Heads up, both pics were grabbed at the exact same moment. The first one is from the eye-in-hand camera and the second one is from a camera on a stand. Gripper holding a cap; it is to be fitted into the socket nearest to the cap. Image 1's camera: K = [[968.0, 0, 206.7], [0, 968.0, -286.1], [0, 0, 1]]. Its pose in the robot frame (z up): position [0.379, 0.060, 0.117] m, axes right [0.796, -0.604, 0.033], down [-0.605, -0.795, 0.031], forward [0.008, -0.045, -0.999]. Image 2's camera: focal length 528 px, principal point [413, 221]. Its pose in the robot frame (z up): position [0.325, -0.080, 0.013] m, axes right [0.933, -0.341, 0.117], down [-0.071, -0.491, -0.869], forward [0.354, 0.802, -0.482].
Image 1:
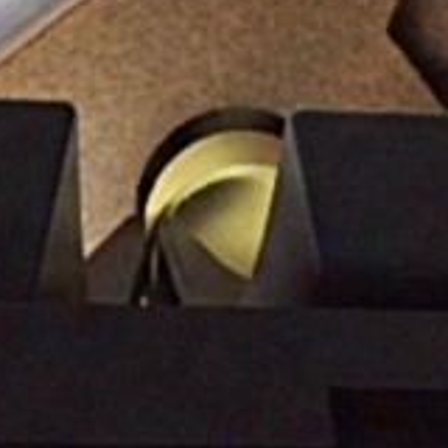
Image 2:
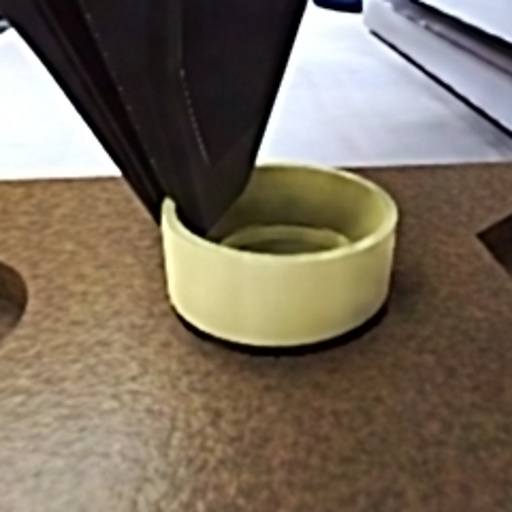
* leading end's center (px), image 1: [240, 224]
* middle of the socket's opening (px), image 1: [237, 207]
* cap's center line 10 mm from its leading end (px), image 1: [245, 259]
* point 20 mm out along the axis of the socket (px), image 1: [246, 283]
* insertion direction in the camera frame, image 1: [-0.03, -0.03, 1.00]
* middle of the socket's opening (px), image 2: [288, 280]
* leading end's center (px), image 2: [284, 281]
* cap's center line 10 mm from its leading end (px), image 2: [285, 222]
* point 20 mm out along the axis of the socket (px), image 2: [288, 160]
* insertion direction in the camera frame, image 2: [-0.12, 0.87, 0.48]
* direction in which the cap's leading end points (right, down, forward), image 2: [-0.12, 0.89, 0.44]
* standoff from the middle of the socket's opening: 1.3 mm
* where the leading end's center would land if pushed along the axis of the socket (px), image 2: [284, 289]
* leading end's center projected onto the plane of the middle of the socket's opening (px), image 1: [240, 220]

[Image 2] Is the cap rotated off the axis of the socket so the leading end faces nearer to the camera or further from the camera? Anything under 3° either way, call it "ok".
ok

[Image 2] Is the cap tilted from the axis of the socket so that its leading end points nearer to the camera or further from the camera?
nearer

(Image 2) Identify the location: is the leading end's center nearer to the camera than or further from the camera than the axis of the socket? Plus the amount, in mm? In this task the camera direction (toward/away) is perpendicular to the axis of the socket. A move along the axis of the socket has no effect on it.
nearer, 2.1 mm
